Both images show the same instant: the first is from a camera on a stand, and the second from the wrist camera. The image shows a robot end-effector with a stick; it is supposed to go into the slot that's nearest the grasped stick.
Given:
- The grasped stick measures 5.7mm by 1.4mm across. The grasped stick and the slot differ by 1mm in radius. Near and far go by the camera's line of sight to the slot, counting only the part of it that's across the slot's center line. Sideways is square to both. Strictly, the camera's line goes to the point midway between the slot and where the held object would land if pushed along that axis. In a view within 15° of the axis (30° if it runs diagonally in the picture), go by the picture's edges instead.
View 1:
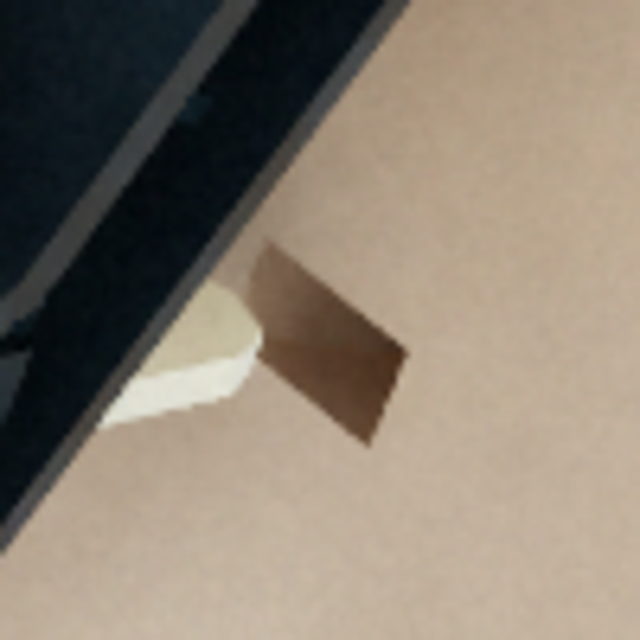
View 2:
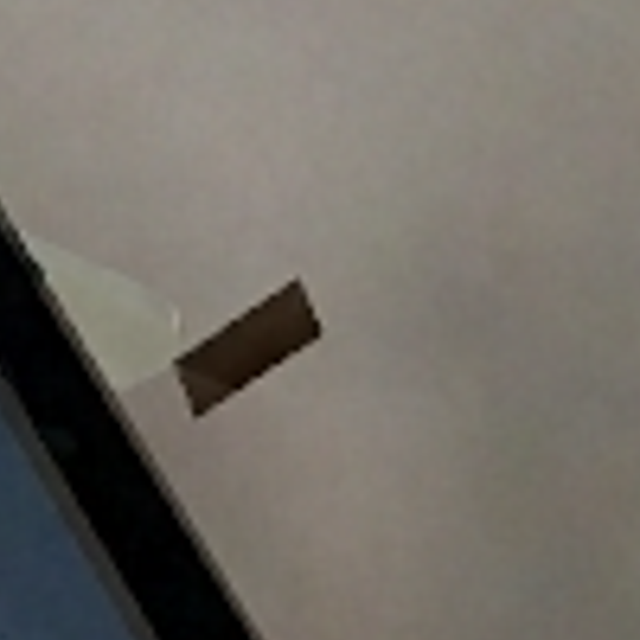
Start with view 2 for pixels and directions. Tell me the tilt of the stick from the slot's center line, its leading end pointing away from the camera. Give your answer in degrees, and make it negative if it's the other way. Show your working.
If it were straight, the stick would be seen about 37° from end-on
It's seen about 52° from end-on
Its back end leans 52 - 37 = 15° away from the camera, so its leading end points towards the camera
Final answer: -15
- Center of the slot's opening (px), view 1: [316, 342]
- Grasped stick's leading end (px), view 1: [228, 313]
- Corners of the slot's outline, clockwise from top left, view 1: [266, 237], [409, 351], [368, 449], [226, 333]
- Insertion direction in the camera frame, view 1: [0.72, 0.14, 0.68]
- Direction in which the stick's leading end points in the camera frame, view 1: [0.67, -0.11, 0.73]
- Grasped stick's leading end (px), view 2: [163, 357]
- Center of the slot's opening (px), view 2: [247, 348]
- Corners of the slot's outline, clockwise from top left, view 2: [172, 361], [299, 276], [324, 335], [195, 420]
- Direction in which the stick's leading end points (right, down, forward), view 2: [0.75, 0.33, 0.57]
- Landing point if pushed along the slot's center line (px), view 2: [229, 388]
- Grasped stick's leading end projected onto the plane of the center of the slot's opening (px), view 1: [362, 329]

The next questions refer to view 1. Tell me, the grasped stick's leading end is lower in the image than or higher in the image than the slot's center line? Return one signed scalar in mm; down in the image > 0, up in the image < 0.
-0.5
